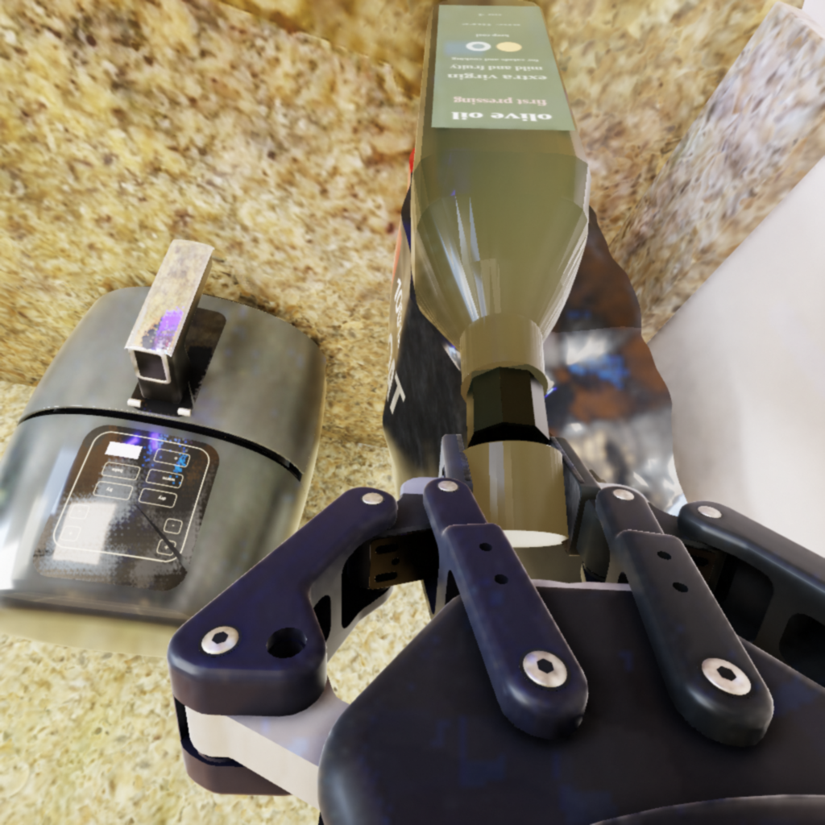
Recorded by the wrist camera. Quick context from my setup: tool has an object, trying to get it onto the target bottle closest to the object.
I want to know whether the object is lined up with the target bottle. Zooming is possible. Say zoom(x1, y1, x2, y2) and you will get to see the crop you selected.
zoom(400, 370, 620, 590)
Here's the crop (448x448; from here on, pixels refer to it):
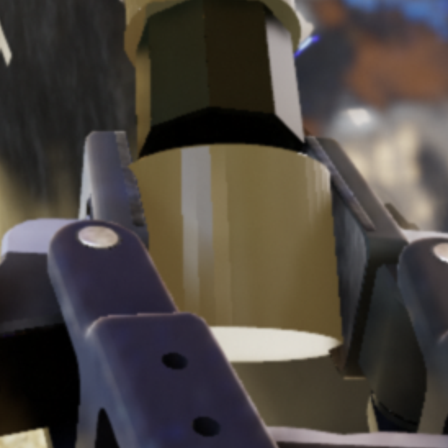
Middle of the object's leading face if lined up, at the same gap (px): (222, 188)
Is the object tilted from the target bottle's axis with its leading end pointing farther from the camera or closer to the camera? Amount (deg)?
Closer, 12°
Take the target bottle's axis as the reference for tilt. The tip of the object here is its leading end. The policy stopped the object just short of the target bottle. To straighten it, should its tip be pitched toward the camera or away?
Its tip should be pitched away from the camera.
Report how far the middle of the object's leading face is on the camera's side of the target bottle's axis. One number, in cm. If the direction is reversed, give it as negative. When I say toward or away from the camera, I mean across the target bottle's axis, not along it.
0.34
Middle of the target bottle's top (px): (219, 152)
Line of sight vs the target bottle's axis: 59°
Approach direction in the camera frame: [0.05, -0.82, 0.58]
